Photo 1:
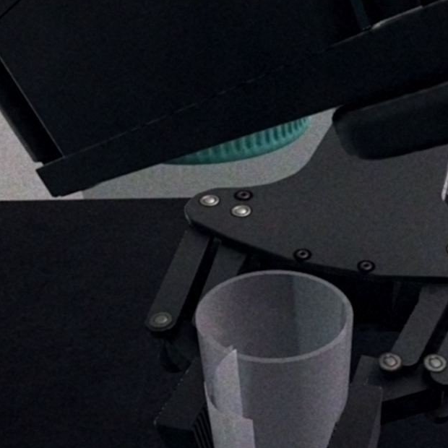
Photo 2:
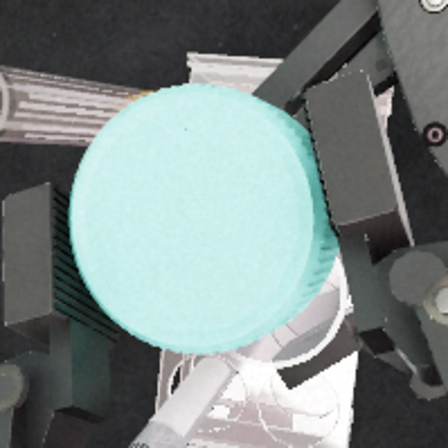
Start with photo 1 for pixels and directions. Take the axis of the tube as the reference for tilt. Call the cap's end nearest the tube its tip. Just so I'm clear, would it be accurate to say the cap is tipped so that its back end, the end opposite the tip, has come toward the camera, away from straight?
Yes

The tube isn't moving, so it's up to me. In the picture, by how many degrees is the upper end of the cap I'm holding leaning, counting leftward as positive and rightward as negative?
3.9°

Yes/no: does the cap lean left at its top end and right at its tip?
yes

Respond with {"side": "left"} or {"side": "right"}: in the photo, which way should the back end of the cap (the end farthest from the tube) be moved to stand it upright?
{"side": "right"}

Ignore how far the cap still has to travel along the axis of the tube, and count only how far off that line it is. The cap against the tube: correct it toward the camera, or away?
toward the camera

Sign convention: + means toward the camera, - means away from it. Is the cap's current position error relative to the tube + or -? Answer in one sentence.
The error is -.

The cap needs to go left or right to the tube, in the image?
Right

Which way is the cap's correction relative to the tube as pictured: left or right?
Right

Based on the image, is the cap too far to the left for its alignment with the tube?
Yes
